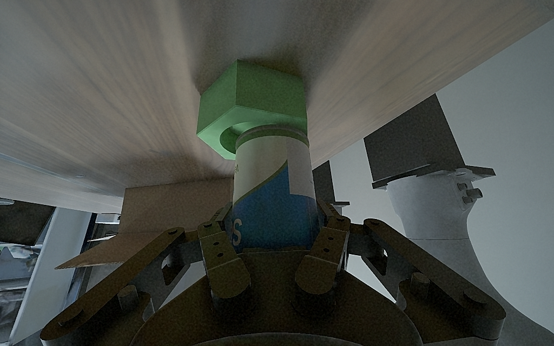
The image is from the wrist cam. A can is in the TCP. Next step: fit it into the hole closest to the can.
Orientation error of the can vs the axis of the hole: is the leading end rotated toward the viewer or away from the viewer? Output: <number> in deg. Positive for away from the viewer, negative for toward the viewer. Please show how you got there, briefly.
If it were straight, the can would be seen about 63° from end-on
It's seen about 59° from end-on
Its tail end leans 63 - 59 = 4° toward the viewer, so its leading end points away from the viewer
=> 4

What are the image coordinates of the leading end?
(272, 147)

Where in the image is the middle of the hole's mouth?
(258, 143)

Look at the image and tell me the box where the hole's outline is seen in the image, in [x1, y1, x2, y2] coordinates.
[219, 121, 294, 158]

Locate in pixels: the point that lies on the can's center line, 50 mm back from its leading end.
(274, 201)

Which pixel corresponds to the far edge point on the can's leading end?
(271, 163)

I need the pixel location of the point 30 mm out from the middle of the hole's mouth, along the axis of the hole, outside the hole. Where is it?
(258, 174)

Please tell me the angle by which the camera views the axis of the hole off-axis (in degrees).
62 degrees

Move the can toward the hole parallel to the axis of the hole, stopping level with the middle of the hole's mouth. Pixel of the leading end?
(272, 143)

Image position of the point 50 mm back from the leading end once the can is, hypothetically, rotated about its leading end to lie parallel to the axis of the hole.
(274, 202)
